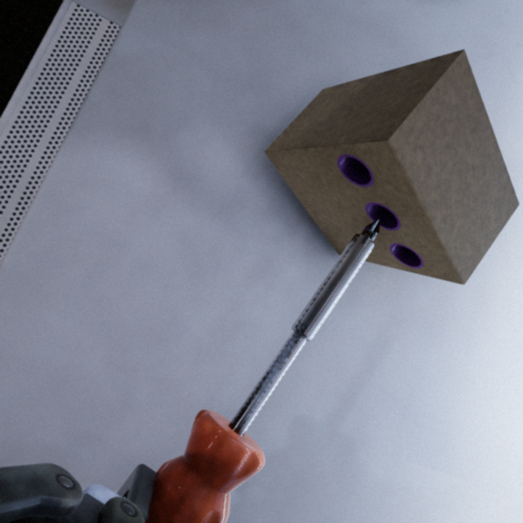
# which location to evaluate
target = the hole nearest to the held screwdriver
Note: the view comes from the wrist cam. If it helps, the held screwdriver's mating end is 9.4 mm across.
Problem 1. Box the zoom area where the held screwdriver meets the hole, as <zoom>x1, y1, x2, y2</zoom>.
<zoom>330, 180, 440, 290</zoom>
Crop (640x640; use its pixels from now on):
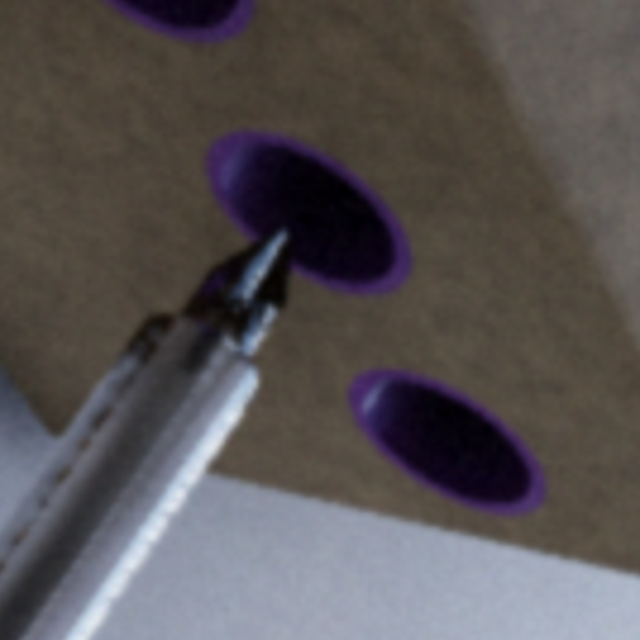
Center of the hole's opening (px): (306, 214)
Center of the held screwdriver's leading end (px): (284, 233)
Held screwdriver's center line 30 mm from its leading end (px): (60, 560)
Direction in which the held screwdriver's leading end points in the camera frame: [0.58, -0.79, 0.21]
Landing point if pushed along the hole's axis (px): (325, 181)
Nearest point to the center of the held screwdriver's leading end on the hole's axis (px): (266, 264)
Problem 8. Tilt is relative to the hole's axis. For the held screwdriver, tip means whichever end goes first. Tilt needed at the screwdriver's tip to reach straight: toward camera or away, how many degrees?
Away, 2°
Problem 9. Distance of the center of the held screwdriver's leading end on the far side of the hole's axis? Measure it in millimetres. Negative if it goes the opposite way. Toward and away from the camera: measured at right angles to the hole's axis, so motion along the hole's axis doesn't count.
-5
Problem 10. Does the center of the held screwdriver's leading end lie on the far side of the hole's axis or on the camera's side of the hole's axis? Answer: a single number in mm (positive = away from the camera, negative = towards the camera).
-5
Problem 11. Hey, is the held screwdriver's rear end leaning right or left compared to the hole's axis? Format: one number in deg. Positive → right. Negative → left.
4
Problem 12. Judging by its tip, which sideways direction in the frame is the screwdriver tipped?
Left
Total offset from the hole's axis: 5 mm
